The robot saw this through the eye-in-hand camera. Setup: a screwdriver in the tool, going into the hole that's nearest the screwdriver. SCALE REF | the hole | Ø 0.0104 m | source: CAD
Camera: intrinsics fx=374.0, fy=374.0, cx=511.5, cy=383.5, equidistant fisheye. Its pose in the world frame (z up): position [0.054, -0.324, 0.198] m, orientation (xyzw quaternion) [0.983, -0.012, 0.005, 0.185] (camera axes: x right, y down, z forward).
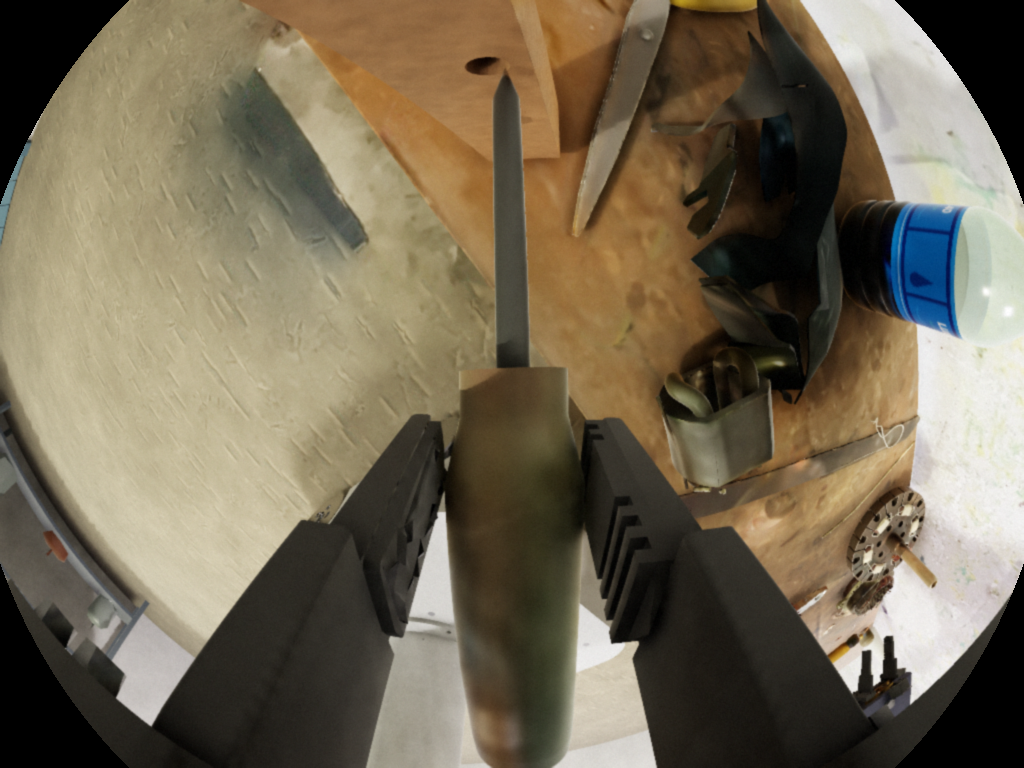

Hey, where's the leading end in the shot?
x=505, y=67
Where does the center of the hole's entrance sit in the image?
x=487, y=66
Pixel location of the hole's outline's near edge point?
x=486, y=56
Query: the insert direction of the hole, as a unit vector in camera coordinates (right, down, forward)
[-0.02, -0.93, -0.36]
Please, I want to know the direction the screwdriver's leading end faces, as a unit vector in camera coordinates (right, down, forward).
[-0.03, -1.00, 0.00]
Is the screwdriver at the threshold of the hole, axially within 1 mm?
Yes
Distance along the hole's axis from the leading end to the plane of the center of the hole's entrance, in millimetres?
0.2 mm
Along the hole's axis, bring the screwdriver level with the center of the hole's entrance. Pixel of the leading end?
x=505, y=66
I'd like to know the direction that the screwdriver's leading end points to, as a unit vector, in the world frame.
[0.00, 0.93, -0.37]
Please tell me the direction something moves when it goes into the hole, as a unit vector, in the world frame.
[0.00, 1.00, 0.00]
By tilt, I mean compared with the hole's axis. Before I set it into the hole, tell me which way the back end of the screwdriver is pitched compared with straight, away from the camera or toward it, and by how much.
Toward the camera by 21.5°
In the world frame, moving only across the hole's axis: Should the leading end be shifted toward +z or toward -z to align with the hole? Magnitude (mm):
0.3 mm +z
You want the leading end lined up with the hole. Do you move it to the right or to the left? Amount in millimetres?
4.1 mm left
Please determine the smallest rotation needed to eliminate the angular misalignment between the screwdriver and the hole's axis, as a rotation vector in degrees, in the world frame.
[21, 0, 0]
